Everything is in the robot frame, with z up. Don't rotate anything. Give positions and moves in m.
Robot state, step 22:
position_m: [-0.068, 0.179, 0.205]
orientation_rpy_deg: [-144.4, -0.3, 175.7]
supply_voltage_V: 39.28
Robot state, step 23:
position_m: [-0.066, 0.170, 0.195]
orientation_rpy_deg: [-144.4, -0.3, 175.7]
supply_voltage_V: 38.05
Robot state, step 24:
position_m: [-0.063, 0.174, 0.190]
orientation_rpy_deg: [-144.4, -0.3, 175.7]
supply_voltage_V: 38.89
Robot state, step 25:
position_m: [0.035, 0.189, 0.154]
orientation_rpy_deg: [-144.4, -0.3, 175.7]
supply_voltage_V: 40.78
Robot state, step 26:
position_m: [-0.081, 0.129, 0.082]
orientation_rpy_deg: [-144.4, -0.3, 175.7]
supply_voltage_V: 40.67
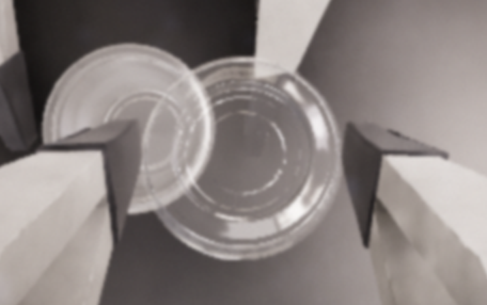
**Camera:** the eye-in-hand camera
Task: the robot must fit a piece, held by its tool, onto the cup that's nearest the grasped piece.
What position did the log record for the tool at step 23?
[-0.066, 0.170, 0.195]
